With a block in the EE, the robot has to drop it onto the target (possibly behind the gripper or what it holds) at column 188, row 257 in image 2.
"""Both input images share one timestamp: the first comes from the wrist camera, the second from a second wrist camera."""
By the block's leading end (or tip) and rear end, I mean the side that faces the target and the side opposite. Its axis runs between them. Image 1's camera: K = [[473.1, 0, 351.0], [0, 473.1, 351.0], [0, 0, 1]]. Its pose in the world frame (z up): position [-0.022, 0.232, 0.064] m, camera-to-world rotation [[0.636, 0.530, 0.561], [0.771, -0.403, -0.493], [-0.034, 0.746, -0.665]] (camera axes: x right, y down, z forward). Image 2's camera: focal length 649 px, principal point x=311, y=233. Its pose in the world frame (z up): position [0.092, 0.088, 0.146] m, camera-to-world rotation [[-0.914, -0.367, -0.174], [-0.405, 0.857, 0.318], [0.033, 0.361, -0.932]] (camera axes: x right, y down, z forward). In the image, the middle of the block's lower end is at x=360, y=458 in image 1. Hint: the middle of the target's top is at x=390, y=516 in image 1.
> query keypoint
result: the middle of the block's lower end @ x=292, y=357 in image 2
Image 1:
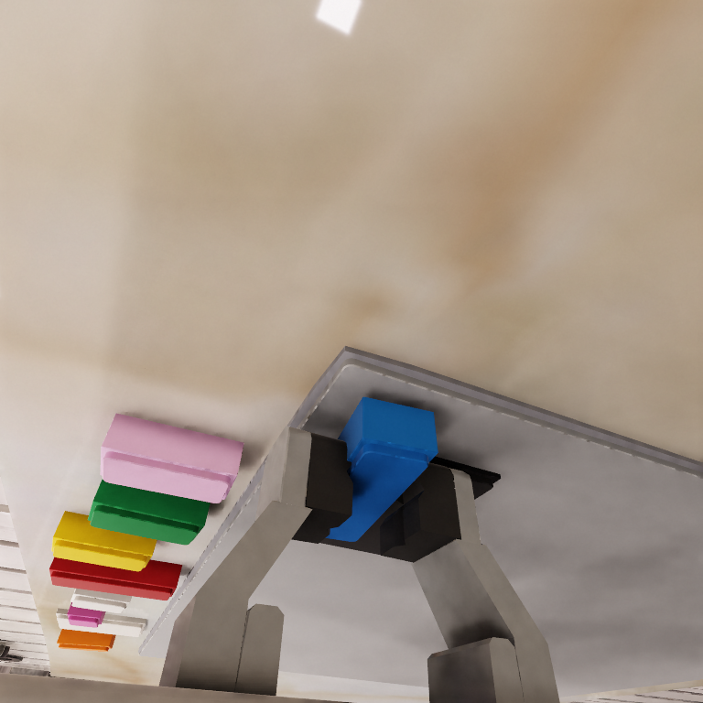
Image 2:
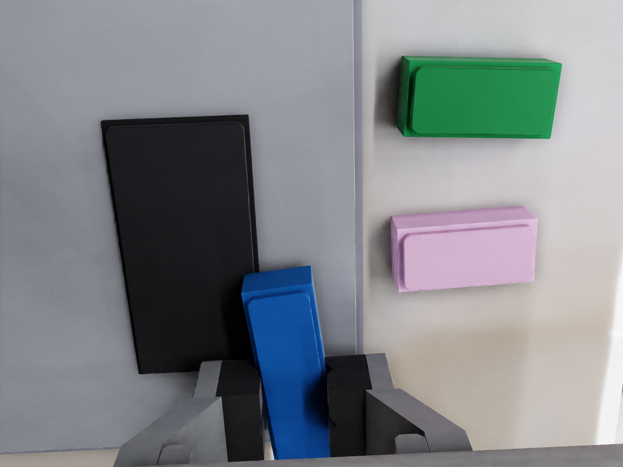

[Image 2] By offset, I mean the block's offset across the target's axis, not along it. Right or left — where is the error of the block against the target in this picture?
Right
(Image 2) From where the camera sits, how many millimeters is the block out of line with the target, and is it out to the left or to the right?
28.0 mm, to the right
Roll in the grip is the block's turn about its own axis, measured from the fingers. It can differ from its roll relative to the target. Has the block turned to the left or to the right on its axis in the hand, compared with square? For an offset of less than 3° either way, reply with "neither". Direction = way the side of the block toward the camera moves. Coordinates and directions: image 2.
left
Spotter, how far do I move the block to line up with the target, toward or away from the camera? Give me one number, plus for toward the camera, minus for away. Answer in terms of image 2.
+22.7 mm
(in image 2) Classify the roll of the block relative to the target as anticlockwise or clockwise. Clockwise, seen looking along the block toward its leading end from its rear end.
anticlockwise
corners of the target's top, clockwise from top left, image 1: x=305, y=540, x=395, y=459, x=497, y=486, x=386, y=556
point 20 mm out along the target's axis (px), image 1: x=391, y=589
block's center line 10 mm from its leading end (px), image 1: x=360, y=497
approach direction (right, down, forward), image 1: [0.03, -0.75, 0.66]
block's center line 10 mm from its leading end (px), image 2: x=292, y=380
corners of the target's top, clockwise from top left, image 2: x=102, y=127, x=244, y=121, x=261, y=369, x=139, y=375
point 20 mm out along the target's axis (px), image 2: x=173, y=296
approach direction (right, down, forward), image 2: [-0.03, -0.36, 0.93]
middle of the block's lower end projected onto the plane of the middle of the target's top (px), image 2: x=292, y=356
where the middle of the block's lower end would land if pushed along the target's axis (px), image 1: x=360, y=457
